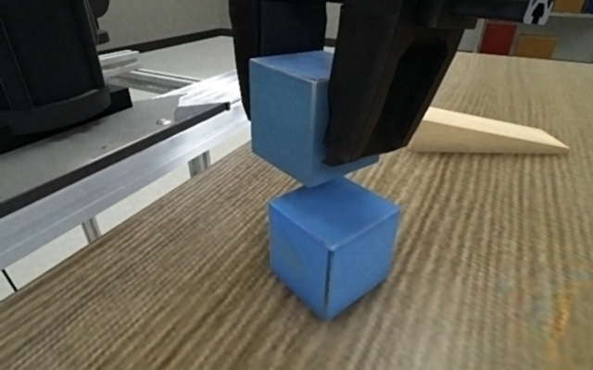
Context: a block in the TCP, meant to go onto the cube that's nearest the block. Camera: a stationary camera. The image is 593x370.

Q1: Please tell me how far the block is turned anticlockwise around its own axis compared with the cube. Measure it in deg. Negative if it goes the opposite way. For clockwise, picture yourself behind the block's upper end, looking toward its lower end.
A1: 0
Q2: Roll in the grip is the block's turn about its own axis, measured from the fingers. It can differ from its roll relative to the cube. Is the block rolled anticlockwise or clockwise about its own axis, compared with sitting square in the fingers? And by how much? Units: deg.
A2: 0°
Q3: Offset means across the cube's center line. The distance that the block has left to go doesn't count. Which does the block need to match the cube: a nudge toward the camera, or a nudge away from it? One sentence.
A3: It needs a nudge toward the camera.
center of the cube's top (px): (333, 203)
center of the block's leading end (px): (314, 157)
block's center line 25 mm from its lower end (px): (319, 78)
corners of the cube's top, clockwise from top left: (263, 200), (334, 170), (404, 207), (331, 250)
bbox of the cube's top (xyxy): [263, 170, 404, 250]
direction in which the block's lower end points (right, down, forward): [-0.04, 0.86, 0.50]
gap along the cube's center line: 9 mm
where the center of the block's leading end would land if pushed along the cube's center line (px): (313, 182)
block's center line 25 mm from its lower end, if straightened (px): (317, 79)
